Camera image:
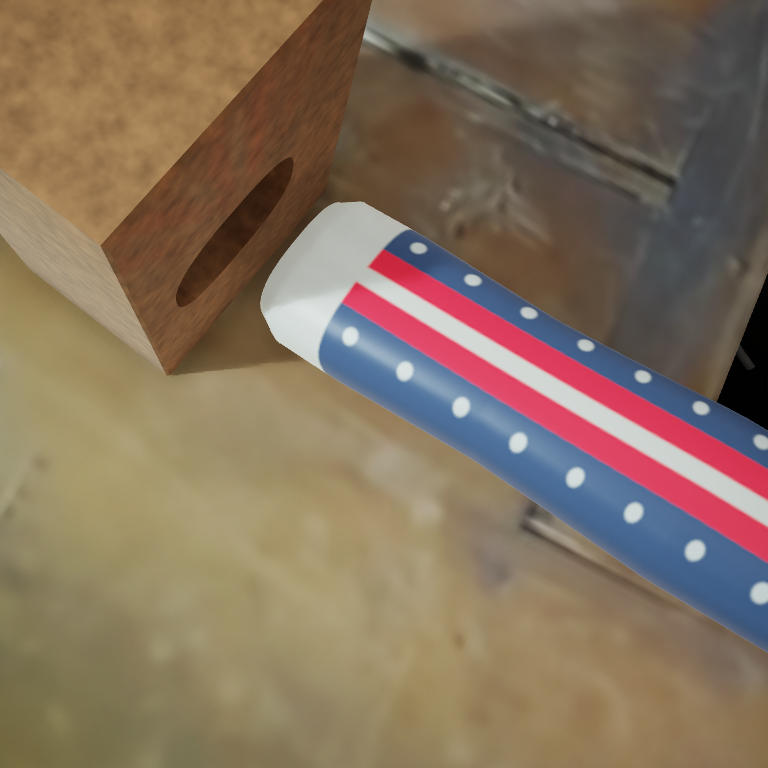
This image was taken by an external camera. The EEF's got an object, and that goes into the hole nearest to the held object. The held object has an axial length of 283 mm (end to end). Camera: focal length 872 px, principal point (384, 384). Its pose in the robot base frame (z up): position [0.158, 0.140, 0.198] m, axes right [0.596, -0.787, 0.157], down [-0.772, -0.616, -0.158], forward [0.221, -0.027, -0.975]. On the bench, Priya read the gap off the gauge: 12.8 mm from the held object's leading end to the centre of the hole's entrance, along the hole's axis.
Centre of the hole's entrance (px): (236, 233)
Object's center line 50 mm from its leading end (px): (521, 396)
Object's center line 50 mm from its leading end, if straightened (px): (505, 420)
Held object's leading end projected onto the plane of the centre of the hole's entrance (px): (248, 218)

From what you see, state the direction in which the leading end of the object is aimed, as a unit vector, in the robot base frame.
[-0.01, 0.94, -0.34]

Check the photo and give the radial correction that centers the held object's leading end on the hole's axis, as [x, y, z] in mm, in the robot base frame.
[-3.7, 0.0, -0.3]

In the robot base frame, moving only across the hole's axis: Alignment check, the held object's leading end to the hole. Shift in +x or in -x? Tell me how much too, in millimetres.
-x, 3.7 mm

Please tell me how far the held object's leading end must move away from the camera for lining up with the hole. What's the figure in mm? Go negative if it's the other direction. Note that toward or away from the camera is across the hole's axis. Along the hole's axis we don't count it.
-0.7

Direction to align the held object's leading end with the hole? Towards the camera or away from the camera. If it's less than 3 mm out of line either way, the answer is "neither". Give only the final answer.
neither

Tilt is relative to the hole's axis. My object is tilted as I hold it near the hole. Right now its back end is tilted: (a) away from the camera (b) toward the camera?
b

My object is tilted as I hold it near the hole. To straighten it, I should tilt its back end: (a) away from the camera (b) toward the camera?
a

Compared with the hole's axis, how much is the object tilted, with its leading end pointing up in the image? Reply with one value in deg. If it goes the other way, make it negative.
-6

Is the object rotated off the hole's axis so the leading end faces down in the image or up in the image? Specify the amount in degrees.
Down, 6 deg
